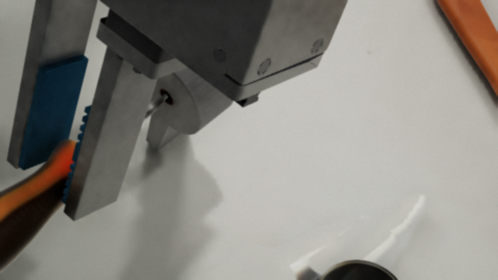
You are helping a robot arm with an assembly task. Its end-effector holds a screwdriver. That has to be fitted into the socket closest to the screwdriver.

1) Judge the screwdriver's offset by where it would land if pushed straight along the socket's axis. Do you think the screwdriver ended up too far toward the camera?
Yes

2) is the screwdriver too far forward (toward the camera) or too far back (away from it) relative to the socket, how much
too far forward, 2 mm

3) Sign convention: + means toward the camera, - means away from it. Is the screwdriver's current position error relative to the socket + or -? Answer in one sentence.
The error is +.
